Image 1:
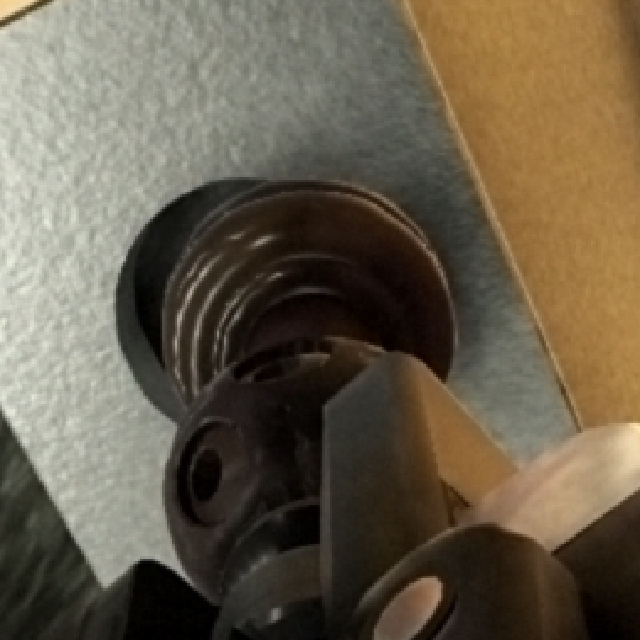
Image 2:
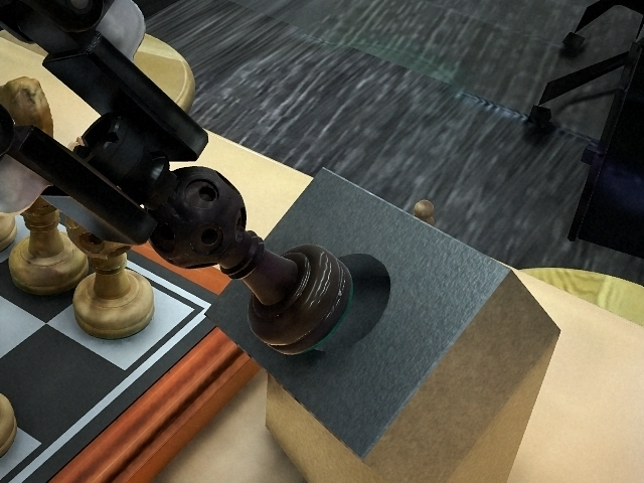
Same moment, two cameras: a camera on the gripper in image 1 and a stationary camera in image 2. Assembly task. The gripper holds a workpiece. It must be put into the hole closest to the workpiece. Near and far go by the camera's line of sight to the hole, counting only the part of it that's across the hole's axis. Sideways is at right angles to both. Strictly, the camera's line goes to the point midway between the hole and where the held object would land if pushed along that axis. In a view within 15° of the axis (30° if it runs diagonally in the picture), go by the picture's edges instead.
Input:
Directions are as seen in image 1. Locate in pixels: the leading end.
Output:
(307, 313)
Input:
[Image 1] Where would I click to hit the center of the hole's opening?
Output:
(253, 319)
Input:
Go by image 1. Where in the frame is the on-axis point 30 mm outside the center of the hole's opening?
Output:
(224, 388)
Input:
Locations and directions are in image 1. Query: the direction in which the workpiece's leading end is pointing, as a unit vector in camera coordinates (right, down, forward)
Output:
[-0.08, -0.51, 0.86]
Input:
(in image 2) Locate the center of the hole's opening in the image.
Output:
(342, 301)
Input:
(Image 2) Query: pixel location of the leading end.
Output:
(312, 308)
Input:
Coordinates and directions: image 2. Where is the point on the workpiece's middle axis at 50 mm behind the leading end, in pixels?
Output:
(181, 207)
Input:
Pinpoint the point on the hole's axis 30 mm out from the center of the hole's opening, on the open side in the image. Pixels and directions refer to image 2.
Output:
(281, 247)
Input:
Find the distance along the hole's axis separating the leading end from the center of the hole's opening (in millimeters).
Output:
7 mm
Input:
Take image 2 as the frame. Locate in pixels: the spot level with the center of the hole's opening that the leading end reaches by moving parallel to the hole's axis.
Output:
(325, 319)
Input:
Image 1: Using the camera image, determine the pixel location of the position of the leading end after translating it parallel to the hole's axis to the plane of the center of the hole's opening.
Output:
(310, 300)
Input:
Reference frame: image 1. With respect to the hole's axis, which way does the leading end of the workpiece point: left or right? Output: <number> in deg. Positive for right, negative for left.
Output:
-5
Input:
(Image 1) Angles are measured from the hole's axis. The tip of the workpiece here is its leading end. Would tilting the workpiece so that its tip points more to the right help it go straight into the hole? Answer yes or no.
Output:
yes
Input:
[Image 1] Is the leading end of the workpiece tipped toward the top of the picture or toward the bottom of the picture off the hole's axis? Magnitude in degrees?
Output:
up, 7°
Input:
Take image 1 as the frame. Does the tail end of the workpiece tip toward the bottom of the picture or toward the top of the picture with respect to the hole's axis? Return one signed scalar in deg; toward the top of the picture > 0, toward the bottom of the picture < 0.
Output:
-7
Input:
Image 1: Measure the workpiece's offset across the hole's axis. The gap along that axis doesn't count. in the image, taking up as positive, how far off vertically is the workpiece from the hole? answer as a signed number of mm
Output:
+2 mm
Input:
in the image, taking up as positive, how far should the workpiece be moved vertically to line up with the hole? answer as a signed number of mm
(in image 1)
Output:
-2 mm
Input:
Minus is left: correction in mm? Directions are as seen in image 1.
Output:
-7 mm
